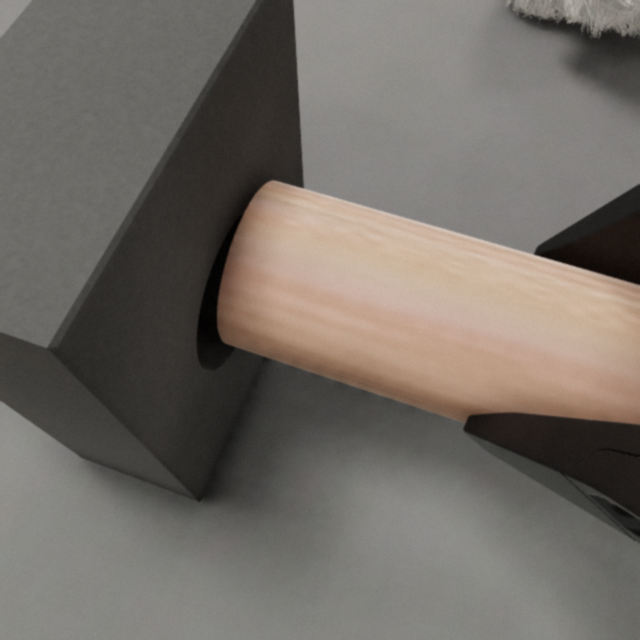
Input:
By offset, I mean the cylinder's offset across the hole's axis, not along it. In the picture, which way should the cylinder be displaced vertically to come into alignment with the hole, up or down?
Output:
Down
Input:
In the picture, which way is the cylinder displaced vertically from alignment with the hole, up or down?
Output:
Up
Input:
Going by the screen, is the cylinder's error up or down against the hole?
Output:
The error is up on the screen.
